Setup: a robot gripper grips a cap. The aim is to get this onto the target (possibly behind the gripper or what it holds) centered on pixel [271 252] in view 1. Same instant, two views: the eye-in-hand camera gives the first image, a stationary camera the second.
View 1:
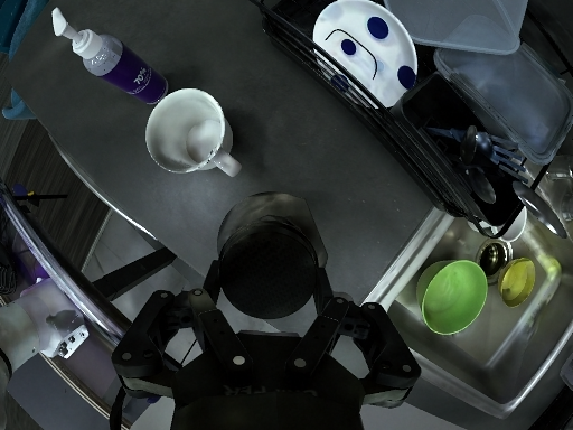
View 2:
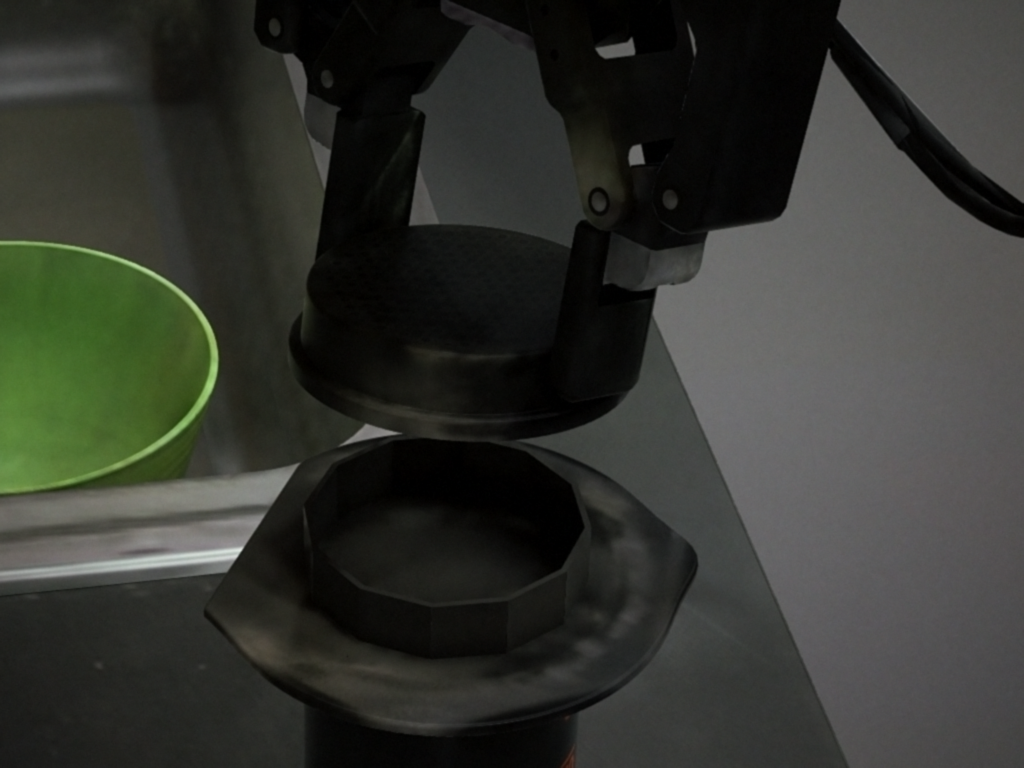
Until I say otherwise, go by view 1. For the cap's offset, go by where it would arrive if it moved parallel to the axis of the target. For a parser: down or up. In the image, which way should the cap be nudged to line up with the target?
up
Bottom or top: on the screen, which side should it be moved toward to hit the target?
top
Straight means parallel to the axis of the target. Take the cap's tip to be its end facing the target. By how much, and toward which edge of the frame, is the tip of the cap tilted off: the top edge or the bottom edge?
8° toward the top edge
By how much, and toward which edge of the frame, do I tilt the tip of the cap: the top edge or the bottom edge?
8° toward the bottom edge
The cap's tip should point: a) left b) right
b
